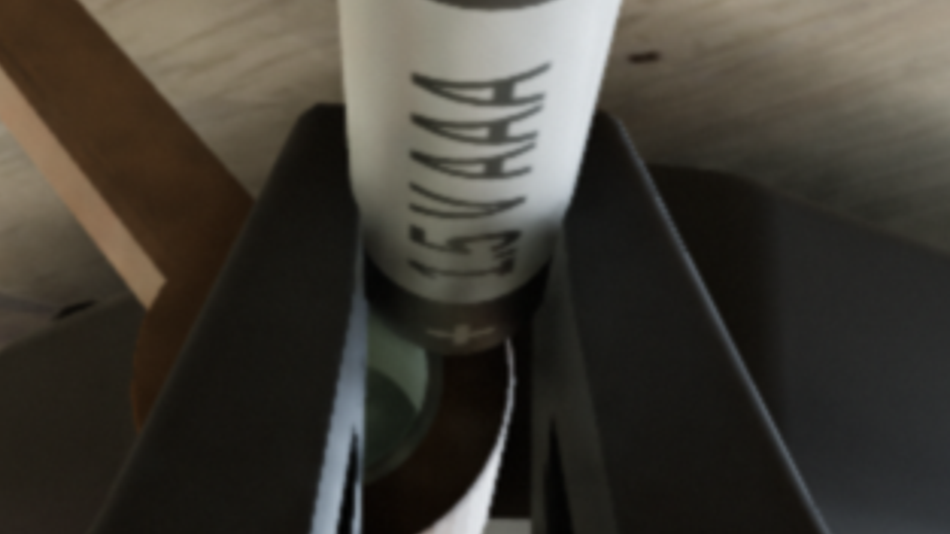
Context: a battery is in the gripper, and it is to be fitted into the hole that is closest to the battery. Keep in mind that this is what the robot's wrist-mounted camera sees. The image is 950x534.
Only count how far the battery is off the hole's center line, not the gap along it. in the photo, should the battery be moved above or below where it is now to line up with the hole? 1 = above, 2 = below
2
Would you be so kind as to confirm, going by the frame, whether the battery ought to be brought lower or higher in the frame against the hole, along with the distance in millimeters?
Lower, 4 mm
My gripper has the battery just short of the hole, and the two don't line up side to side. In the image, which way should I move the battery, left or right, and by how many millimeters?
Left, 7 mm
